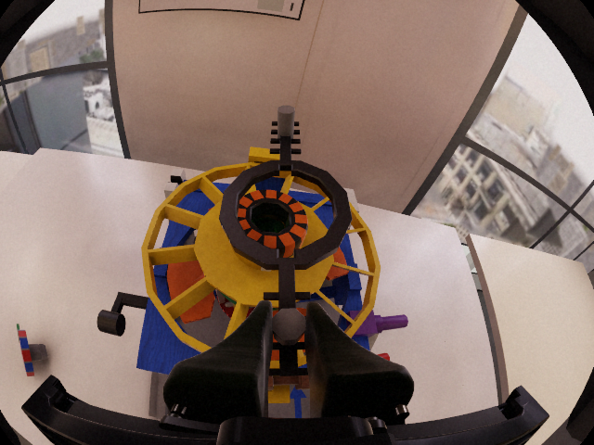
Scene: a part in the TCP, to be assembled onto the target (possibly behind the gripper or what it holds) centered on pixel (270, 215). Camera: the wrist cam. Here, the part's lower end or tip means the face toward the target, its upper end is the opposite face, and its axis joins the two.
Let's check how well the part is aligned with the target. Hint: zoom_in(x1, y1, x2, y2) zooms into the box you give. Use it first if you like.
zoom_in(110, 75, 480, 445)
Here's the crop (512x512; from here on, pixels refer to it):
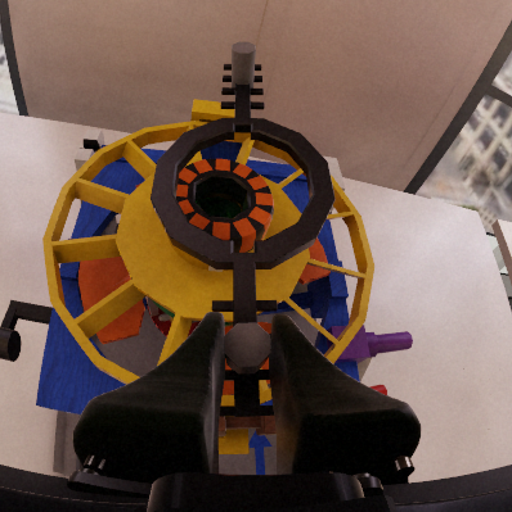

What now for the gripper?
Swing the part's upper end 8 degrees right and 8 degrees away from the camera, pivoting on its lower end. Move the part 10 mm left and 16 mm away from the camera. Then slide it straight on.
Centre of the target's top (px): (222,194)
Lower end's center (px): (242,188)
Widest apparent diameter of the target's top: 106 px
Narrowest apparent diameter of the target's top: 79 px
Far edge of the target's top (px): (231,159)
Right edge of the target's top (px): (274,206)
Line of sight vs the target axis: 42 degrees
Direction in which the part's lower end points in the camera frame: [-0.06, 0.55, 0.83]
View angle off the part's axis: 36 degrees
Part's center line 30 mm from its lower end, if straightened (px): (255,142)
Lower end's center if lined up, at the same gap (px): (229,162)
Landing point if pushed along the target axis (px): (234,220)
